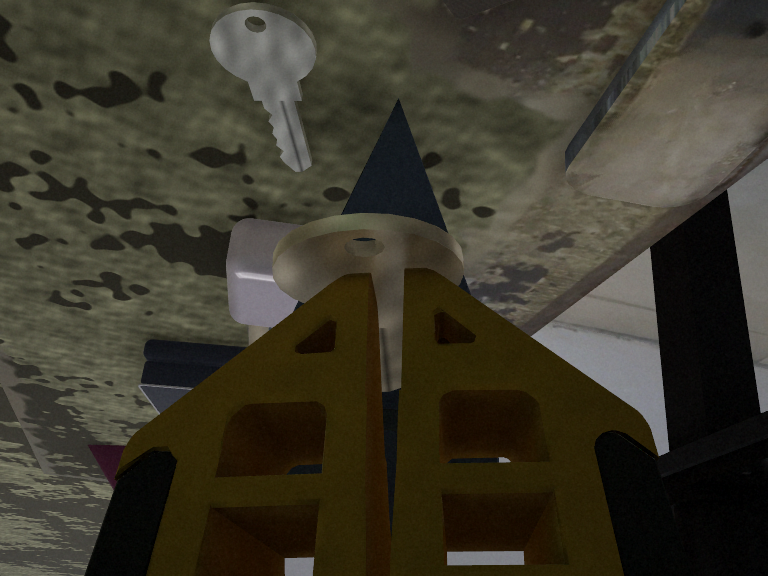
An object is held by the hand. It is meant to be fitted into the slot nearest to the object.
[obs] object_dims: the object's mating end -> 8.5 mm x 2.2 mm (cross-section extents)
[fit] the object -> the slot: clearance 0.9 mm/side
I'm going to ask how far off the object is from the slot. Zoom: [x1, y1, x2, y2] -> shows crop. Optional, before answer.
[300, 320, 440, 460]
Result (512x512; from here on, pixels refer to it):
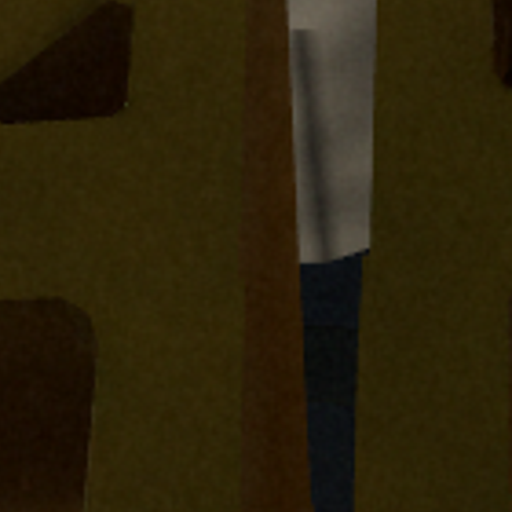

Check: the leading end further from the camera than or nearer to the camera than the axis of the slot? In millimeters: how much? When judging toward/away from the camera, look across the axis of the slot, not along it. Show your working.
Leading end at (315, 241), slot at (304, 363)
Gap along the axis ≈ 18.3 mm
Pushed straight in, it lands at (292, 350)
Its miss has a component of 9.7 px further from the camera
Scale that way ≈ 17.02 px/mm
Offset = 9.7 / 17.02 = 0.6 mm
Final answer: 0.6 mm further

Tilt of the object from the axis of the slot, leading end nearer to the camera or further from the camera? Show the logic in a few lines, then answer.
Leading end at (315, 241)
20 mm back along its center line: (294, 101)
If it were straight, that would be at (346, 91)
The difference has a component of 19.4 px nearer to the camera
At about 20.57 px/mm, that's 19.4 / 20.57 = 0.9 mm
Its rear end leans asin(0.9 / 20) = 3° that way, so its leading end points further from the camera
Final answer: Further

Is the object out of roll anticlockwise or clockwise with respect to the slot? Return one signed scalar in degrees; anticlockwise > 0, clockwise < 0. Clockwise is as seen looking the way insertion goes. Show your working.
Across its leading end, its midline runs from (272, 242) to (358, 240)
Matched to the slot, that would run from (272, 240) to (358, 242)
So it's rolled about 3° anticlockwise
Final answer: +3
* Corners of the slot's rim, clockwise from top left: (215, 322), (397, 334), (394, 403), (211, 391)
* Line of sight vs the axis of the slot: 18°
